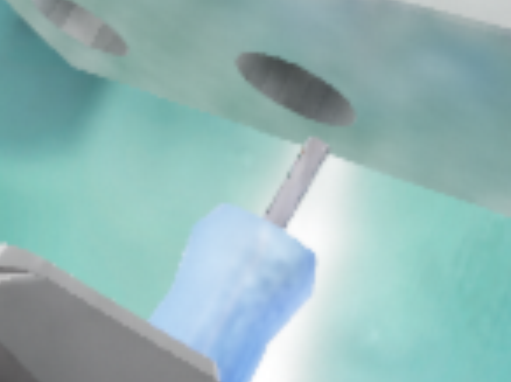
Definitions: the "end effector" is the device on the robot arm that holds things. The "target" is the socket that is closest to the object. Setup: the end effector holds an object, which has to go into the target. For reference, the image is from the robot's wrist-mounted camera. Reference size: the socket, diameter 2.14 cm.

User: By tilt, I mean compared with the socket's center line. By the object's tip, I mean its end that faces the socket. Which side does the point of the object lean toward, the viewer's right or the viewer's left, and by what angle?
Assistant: The viewer's right, 2.4°
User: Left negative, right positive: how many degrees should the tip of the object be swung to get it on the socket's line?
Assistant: -2.4°
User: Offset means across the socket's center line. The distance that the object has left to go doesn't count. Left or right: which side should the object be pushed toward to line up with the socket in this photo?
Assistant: left
